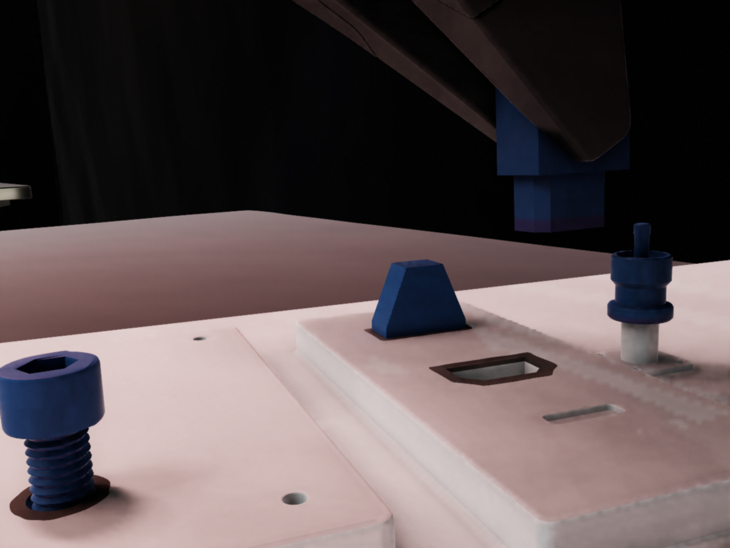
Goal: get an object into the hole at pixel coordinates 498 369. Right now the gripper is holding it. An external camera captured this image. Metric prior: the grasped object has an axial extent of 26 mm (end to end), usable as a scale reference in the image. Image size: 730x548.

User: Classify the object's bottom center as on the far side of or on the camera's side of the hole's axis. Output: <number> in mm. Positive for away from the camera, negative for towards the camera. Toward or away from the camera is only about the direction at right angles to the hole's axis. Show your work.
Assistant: Bottom at (563,228), hole at (498,369)
Gap along the axis ≈ 28.4 mm
Pushed straight in, it lands at (562,374)
Its miss has a component of 3.4 px towards the camera
Scale that way ≈ 1.55 px/mm
Offset = 3.4 / 1.55 = 2.2 mm
Final answer: -2.2
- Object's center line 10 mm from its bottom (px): (562,174)
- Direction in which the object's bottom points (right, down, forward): [0.05, 0.99, 0.15]
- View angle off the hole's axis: 73 deg
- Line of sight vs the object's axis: 84 deg
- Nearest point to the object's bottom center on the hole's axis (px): (497,227)
